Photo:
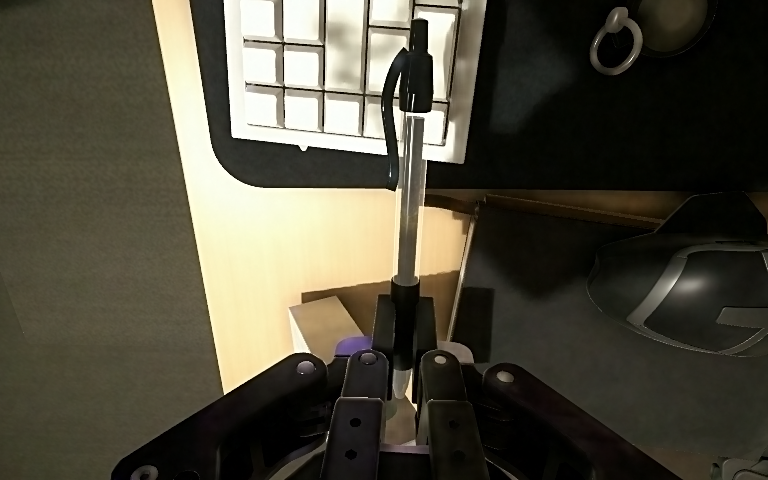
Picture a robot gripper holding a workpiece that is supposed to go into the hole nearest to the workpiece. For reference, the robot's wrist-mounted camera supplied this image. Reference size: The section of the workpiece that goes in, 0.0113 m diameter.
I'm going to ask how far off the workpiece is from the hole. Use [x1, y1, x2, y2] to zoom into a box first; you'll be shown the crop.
[310, 310, 460, 460]
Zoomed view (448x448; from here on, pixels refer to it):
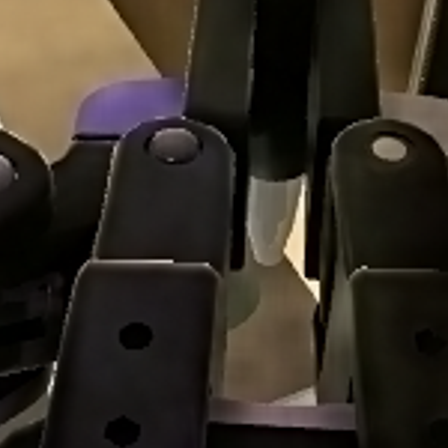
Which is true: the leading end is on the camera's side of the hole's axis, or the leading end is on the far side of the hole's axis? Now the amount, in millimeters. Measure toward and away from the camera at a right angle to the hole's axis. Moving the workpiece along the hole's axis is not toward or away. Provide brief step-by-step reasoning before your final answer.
Leading end at [268, 256], hole at [204, 293]
Gap along the axis ≈ 8.7 mm
Pushed straight in, it lands at [269, 304]
Its miss has a component of 14.5 px towards the camera
Scale that way ≈ 5.08 px/mm
Offset = 14.5 / 5.08 = 2.9 mm
Final answer: camera's side, 2.9 mm
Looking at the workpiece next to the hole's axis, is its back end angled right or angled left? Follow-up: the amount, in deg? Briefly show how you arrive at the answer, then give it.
Leading end at [268, 256]
30 mm back along its center line: [277, 76]
If it were straight, that would be at [262, 77]
The difference has a component of 15.2 px right
At about 7.6 px/mm, that's 15.2 / 7.6 = 2.0 mm
Its back end leans asin(2.0 / 30) = 4° that way, so its leading end points left
Final answer: right, 4°
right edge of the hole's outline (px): [260, 290]
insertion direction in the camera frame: [0.04, 0.92, 0.40]
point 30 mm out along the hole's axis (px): [194, 122]
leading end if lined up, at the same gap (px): [201, 245]
